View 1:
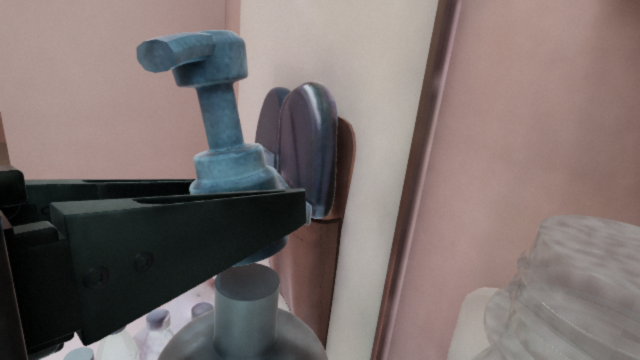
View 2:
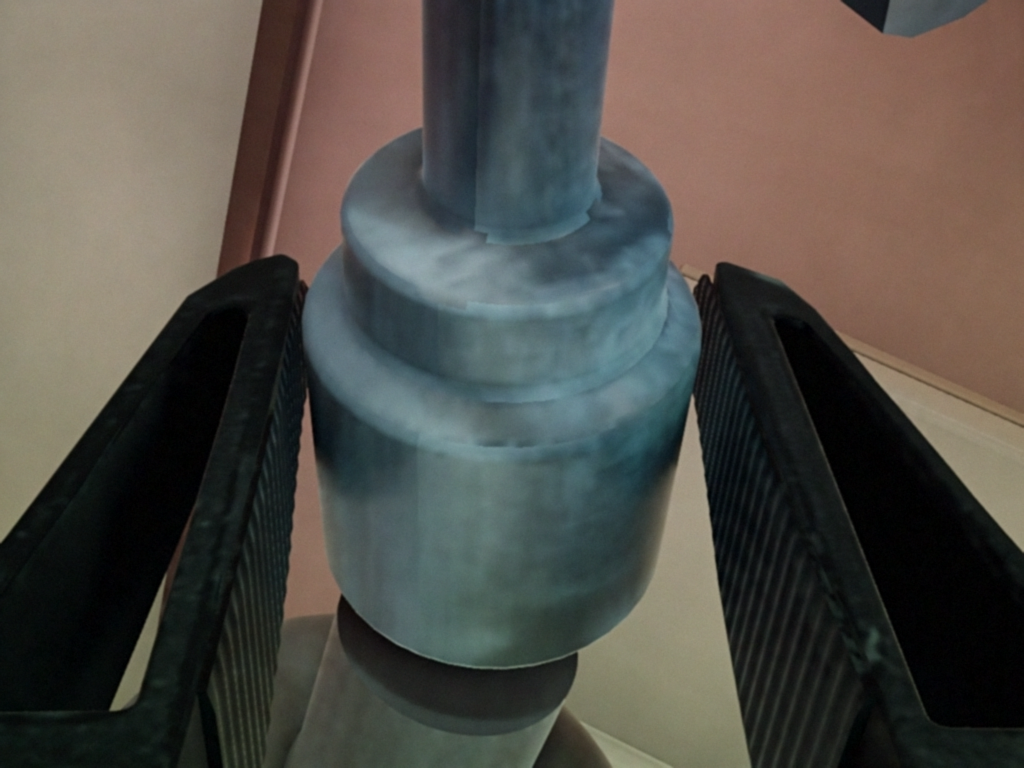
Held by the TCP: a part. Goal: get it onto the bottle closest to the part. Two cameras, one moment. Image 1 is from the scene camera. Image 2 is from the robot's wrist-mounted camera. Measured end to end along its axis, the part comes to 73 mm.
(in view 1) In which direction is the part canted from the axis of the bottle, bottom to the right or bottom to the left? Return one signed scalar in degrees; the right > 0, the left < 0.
12.8

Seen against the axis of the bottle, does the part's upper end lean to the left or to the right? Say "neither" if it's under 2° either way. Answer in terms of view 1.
left

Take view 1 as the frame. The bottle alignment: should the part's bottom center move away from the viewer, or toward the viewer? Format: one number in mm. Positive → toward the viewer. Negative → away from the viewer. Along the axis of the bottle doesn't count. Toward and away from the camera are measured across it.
0.5

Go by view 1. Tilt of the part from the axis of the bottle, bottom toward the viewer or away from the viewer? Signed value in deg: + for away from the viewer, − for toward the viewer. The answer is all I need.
-7.7
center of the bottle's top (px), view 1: (247, 280)
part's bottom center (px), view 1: (248, 247)
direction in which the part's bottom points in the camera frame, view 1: [0.14, 0.96, 0.25]
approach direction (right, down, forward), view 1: [-0.10, 0.93, 0.35]
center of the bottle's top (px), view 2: (460, 629)
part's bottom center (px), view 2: (492, 528)
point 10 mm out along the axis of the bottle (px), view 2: (487, 559)
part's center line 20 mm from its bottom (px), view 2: (500, 364)
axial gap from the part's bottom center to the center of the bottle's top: 13.7 mm
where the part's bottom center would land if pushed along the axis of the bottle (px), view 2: (454, 628)
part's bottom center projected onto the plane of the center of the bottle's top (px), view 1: (246, 279)
